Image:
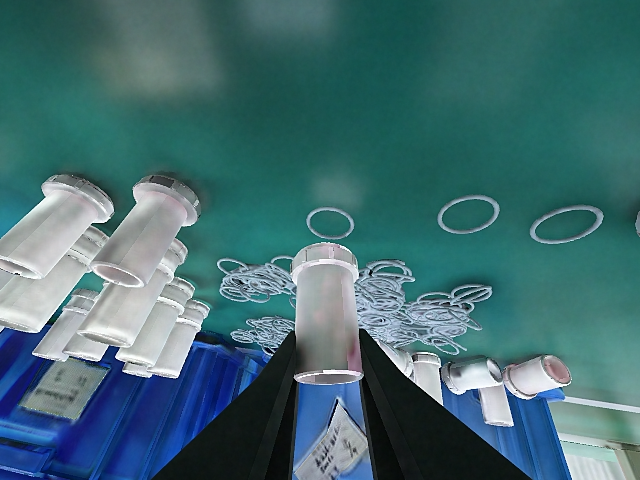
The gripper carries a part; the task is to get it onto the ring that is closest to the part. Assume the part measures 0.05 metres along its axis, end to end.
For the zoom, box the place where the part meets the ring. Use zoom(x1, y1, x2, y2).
zoom(180, 170, 480, 470)
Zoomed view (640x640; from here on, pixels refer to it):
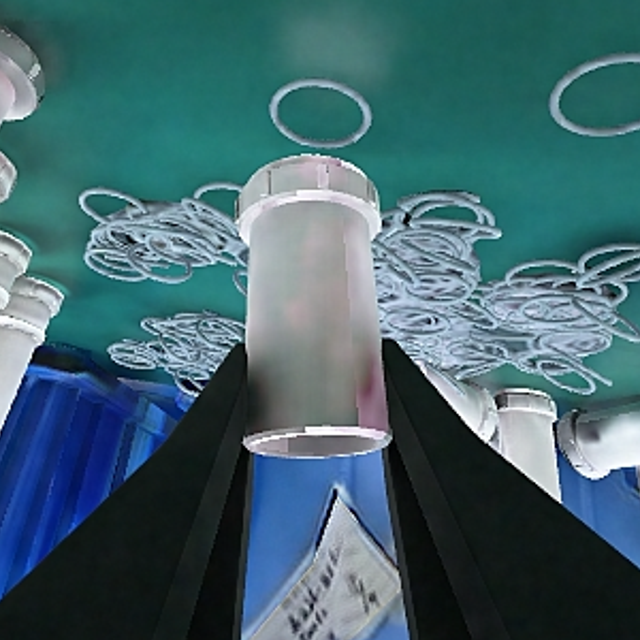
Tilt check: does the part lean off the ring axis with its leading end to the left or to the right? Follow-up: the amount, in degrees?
Left, 9°
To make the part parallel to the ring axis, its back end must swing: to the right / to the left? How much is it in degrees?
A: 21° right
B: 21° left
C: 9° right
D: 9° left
D
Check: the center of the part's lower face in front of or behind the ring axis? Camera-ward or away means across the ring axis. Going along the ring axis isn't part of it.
Behind
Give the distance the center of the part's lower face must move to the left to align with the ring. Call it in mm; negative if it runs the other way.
0
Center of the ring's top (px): (319, 117)
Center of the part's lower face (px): (307, 188)
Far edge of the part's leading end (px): (303, 219)
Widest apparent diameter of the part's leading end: 122 px
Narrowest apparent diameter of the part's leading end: 66 px
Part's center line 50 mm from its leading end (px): (317, 443)
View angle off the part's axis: 57°
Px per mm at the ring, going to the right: 4.2
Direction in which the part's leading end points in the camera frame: [-0.02, -0.80, 0.60]
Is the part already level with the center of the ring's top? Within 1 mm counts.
No
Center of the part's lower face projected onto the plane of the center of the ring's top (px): (318, 122)
